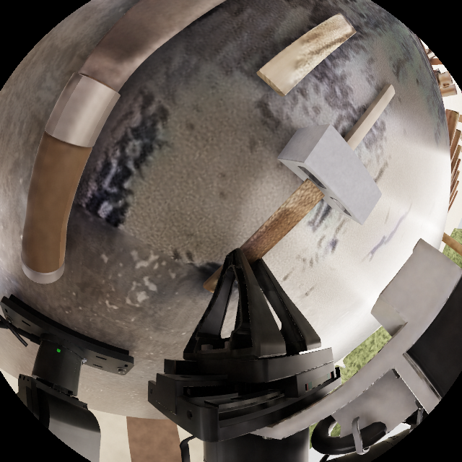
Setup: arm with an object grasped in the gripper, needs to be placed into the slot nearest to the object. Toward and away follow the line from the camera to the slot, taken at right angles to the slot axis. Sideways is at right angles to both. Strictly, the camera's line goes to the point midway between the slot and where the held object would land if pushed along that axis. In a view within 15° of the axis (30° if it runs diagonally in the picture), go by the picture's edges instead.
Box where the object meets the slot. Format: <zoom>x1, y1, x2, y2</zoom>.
<zoom>240, 130, 360, 250</zoom>
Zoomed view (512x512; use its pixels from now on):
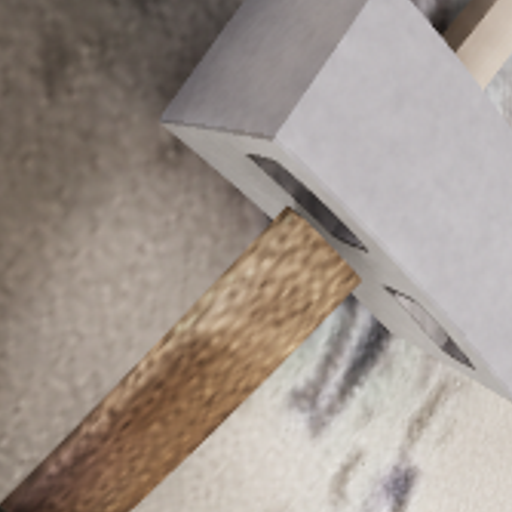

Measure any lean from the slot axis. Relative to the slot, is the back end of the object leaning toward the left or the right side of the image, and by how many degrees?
Toward the left side, 7.7 degrees

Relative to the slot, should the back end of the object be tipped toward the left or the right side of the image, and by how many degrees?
Toward the right side, 7.7 degrees

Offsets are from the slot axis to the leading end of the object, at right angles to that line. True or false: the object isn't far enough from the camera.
False

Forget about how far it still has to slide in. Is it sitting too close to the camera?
No

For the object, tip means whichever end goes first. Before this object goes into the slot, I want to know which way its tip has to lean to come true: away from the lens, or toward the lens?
Away from the lens

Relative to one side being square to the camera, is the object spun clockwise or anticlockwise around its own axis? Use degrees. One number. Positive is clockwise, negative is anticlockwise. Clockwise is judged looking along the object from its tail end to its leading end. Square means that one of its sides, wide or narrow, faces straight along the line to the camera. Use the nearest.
30.0
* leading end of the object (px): (327, 243)
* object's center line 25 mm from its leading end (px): (209, 365)
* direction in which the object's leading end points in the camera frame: [0.60, -0.67, -0.45]
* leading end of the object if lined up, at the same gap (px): (301, 216)
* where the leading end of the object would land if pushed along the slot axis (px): (335, 230)
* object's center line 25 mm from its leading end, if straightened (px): (225, 383)
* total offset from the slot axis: 6.8 mm
